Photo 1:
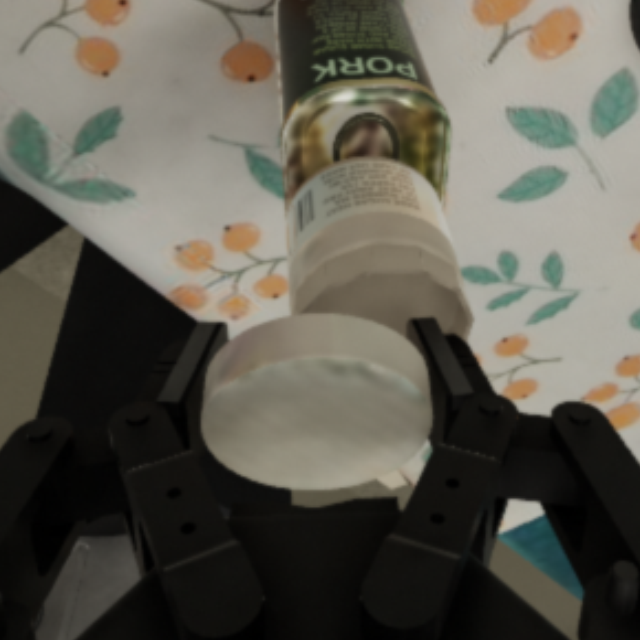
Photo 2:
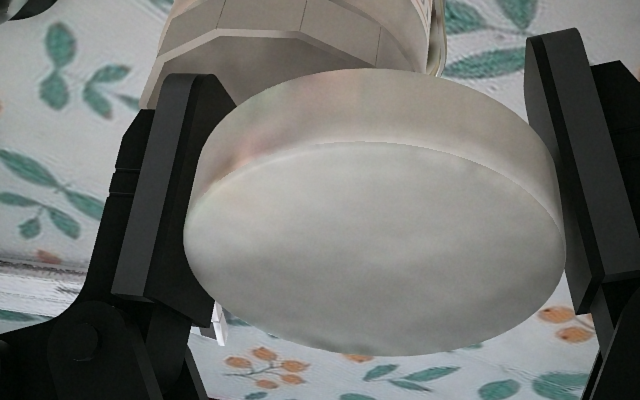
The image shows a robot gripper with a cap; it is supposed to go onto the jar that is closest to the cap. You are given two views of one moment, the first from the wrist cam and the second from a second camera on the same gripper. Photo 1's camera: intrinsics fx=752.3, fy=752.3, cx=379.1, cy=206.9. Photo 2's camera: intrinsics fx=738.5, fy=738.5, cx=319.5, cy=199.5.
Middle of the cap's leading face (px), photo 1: (318, 386)
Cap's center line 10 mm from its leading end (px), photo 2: (370, 255)
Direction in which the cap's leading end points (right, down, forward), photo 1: [-0.06, -0.65, 0.76]
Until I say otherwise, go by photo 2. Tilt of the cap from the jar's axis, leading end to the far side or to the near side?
Far side
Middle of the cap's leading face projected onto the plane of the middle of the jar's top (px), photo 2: (382, 130)
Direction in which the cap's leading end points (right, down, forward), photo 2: [0.09, -0.78, 0.62]
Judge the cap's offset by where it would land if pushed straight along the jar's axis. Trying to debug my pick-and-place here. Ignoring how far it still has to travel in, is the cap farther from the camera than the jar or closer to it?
Closer
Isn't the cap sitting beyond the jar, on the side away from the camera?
No
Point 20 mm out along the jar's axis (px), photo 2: (255, 231)
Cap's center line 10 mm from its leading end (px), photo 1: (318, 421)
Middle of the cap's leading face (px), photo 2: (373, 202)
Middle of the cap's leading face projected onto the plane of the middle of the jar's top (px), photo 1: (314, 341)
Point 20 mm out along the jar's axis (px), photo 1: (394, 395)
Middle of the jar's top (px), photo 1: (384, 334)
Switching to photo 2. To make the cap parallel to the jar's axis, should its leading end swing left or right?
Right
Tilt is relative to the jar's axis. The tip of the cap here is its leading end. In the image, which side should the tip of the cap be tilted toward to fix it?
Right
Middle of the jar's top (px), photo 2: (277, 136)
